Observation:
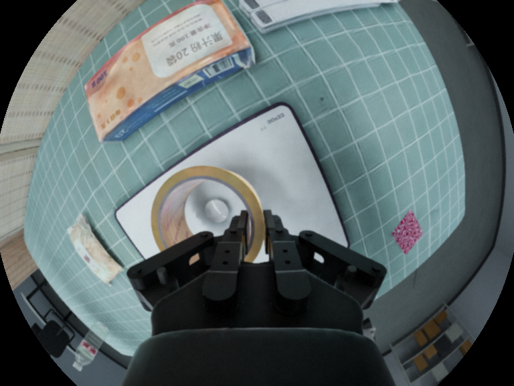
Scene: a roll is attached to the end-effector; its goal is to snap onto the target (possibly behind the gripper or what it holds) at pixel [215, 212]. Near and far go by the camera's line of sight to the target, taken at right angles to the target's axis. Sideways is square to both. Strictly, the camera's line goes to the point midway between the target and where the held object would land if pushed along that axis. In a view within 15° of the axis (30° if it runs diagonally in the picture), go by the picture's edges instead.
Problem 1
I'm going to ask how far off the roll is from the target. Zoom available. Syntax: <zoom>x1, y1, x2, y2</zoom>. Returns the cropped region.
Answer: <zoom>150, 130, 300, 280</zoom>
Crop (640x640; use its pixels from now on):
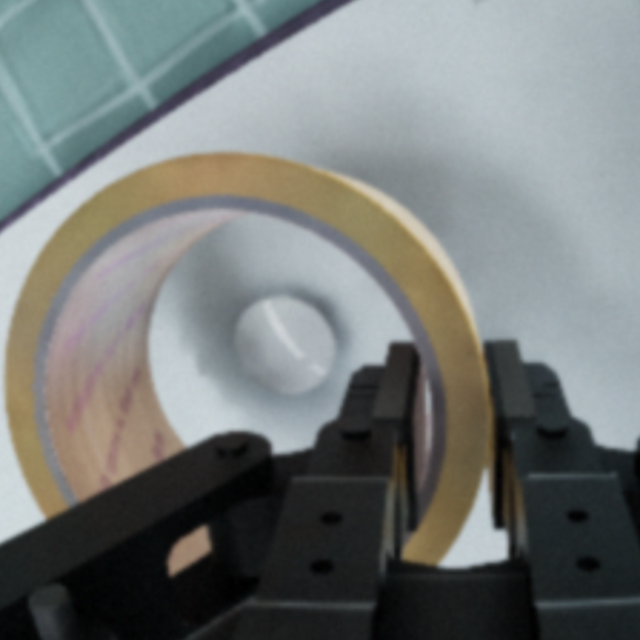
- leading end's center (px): (287, 358)
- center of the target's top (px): (281, 350)
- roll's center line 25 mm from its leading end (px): (264, 381)
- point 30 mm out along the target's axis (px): (255, 397)
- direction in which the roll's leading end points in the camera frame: [-0.01, -0.08, 1.00]
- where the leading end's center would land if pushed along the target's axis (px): (301, 332)

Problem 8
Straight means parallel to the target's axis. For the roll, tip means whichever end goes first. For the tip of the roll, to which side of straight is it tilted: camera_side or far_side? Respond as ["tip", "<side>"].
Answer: ["tip", "far_side"]

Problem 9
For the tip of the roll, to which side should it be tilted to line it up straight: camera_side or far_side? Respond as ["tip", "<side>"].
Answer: ["tip", "camera_side"]

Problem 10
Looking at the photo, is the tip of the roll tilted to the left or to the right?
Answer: To the right.

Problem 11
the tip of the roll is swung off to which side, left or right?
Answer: right

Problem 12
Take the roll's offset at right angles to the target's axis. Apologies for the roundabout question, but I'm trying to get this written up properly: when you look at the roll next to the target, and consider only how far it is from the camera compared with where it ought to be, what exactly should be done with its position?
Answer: Move it farther from the camera

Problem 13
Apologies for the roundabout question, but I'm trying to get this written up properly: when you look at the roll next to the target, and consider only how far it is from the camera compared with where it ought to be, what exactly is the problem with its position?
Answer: It's too close to the camera

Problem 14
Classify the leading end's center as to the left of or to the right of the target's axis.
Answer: right

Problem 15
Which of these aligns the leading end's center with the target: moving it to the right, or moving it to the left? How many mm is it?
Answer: 3 mm left
